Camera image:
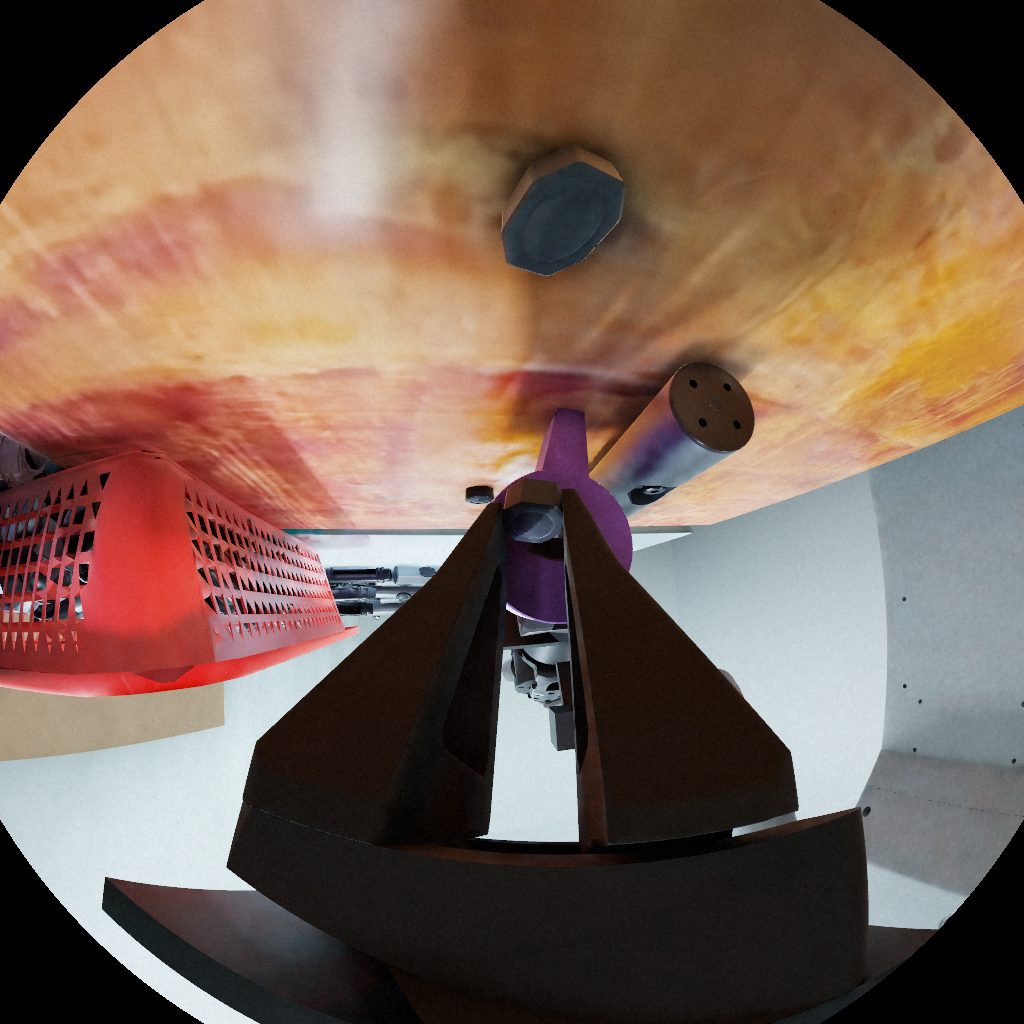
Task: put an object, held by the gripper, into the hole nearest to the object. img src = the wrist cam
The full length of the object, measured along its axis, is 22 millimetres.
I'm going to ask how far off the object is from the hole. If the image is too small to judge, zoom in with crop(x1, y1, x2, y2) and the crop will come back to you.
crop(430, 470, 630, 670)
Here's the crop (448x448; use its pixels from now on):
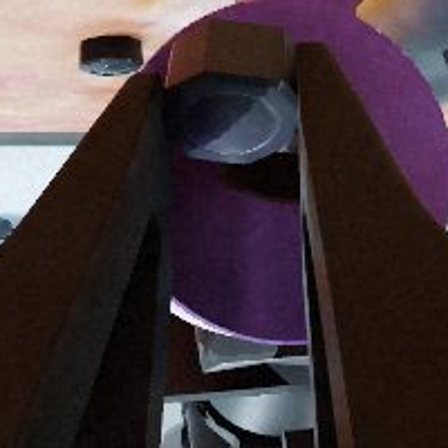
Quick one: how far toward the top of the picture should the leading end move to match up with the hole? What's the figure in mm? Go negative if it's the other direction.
-3
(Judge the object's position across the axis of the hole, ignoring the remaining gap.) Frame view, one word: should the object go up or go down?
down
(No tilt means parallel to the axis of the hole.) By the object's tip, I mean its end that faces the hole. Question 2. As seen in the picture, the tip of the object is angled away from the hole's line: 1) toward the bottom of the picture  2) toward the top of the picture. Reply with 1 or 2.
1
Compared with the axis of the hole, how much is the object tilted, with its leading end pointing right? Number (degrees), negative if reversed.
0.8
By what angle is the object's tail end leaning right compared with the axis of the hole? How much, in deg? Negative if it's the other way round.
-0.8
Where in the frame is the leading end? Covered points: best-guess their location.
[219, 137]
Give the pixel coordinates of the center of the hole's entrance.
[290, 166]
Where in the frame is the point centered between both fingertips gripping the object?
[231, 98]
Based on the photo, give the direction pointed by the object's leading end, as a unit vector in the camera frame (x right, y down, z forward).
[-0.08, 0.42, 0.90]
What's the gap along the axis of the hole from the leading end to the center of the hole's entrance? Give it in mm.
Can't tell exactly when looking along the axis: probably 0 to 6 mm. A look from the side would settle it.
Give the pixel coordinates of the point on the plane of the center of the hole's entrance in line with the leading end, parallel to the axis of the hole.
[215, 143]
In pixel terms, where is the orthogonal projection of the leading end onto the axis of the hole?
[297, 161]
